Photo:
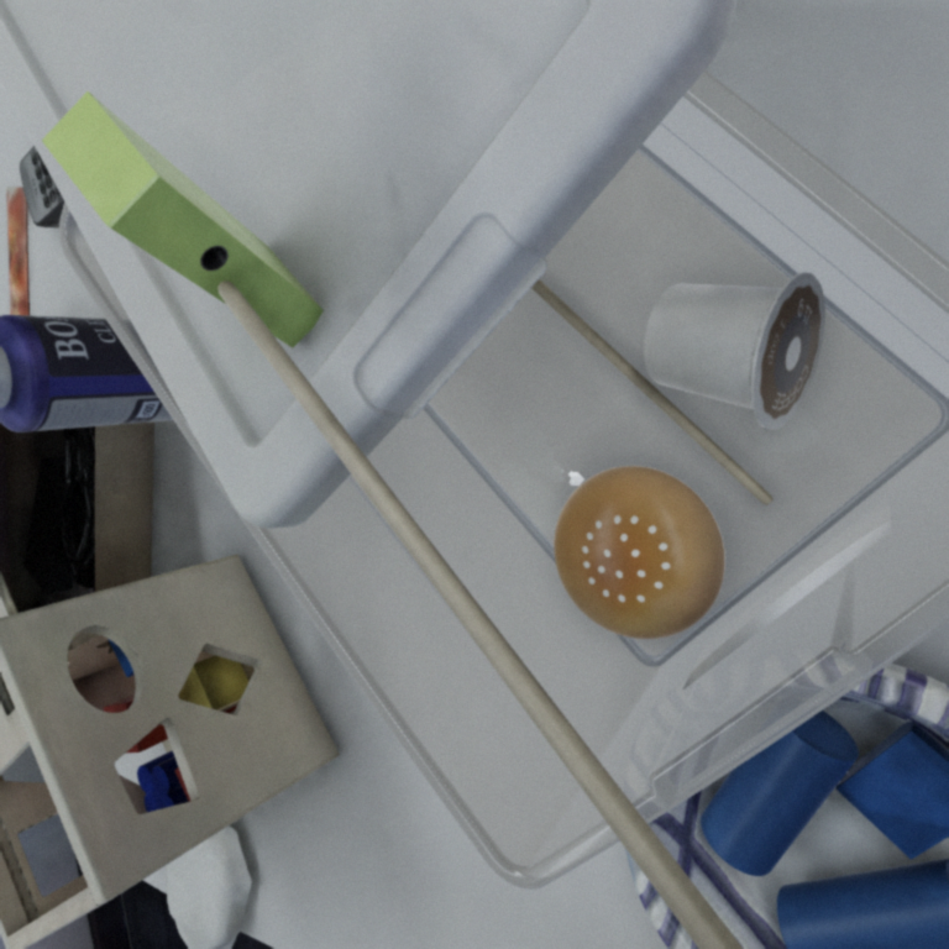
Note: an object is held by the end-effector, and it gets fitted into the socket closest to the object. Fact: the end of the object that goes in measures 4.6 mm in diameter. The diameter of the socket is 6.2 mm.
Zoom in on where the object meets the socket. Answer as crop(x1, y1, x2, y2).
crop(180, 230, 310, 360)
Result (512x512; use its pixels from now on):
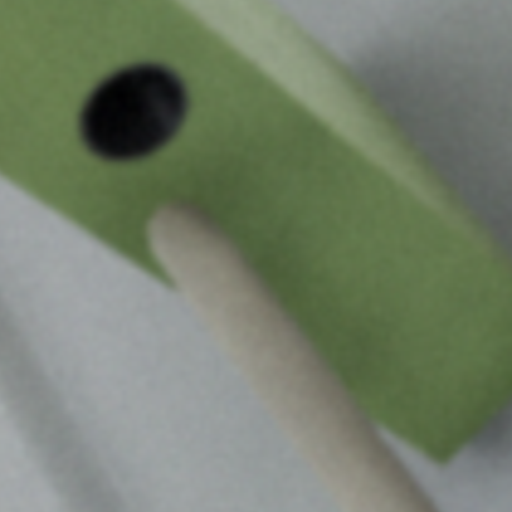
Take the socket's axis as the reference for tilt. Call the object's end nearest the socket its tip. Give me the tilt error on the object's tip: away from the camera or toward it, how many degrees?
Away from the camera, 2°
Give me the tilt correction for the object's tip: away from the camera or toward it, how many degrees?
Toward the camera, 2°
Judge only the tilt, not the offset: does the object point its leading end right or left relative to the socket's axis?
Right
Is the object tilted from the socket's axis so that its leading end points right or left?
Right
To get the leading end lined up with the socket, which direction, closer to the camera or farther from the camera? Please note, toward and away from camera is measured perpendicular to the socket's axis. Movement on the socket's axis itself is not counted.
Closer
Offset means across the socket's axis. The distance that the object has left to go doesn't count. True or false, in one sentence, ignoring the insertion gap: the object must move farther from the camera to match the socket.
False, it must not move farther from the camera.
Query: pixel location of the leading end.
[172, 221]
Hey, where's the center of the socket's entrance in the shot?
[134, 112]
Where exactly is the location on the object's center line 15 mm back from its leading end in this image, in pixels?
[287, 374]
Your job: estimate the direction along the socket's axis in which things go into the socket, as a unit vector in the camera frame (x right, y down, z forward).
[-0.62, -0.71, 0.33]
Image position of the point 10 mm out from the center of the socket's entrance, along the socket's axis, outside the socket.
[218, 215]
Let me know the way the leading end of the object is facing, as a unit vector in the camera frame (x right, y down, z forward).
[-0.59, -0.72, 0.36]
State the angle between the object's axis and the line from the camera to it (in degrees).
46
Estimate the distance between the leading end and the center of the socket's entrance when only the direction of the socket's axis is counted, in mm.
1.5
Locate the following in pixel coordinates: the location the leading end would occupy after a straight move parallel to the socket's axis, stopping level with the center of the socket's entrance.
[160, 206]
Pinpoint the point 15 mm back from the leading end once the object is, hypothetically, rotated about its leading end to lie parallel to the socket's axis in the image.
[297, 373]
